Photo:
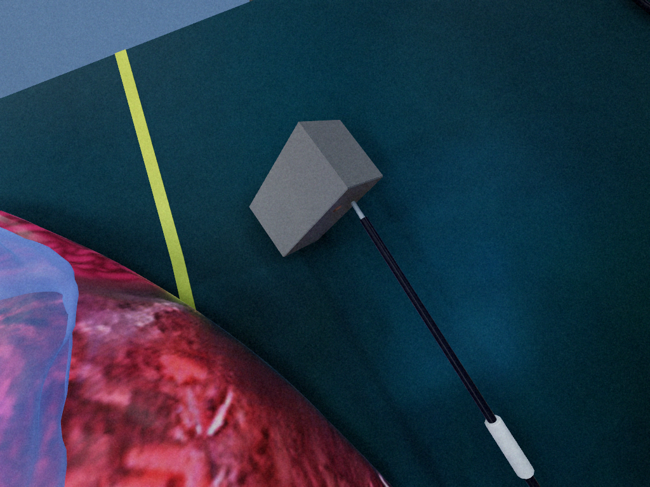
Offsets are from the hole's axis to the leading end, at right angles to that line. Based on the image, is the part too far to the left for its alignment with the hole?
No
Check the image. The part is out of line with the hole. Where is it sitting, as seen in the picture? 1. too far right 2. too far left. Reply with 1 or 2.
1
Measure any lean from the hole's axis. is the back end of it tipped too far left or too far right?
left
